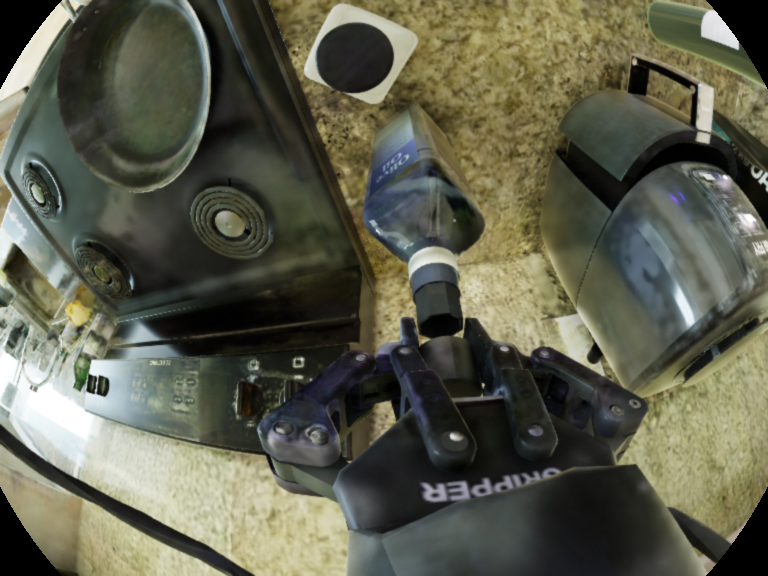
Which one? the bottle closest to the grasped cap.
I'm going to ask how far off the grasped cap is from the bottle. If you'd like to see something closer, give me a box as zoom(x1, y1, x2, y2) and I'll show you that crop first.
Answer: zoom(330, 270, 480, 420)
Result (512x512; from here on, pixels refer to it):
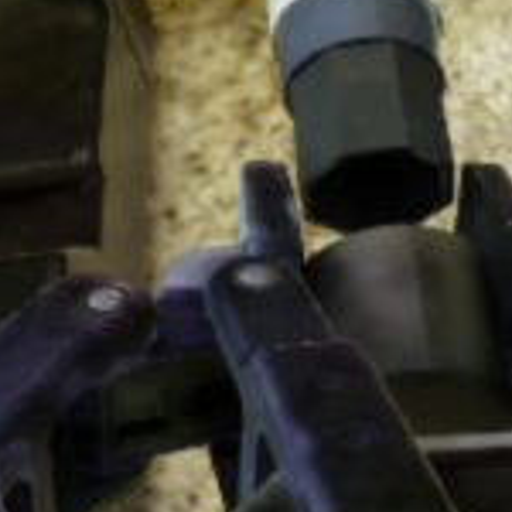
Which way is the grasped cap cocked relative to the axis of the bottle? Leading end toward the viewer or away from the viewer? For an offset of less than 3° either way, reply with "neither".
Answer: Away
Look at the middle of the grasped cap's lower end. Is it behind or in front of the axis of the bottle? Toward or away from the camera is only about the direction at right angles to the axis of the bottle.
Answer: Behind
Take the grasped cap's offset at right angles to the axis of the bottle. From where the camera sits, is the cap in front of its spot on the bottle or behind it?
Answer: behind
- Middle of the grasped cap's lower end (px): (390, 294)
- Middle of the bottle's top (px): (377, 195)
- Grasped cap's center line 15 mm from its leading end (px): (401, 374)
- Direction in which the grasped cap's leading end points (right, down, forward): [0.03, -0.61, 0.79]
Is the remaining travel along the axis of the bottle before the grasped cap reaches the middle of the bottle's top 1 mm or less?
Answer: No
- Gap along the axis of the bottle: 17 mm
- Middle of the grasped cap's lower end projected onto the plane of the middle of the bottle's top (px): (379, 203)
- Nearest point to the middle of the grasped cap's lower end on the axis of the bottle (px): (389, 287)
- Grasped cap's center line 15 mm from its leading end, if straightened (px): (400, 384)
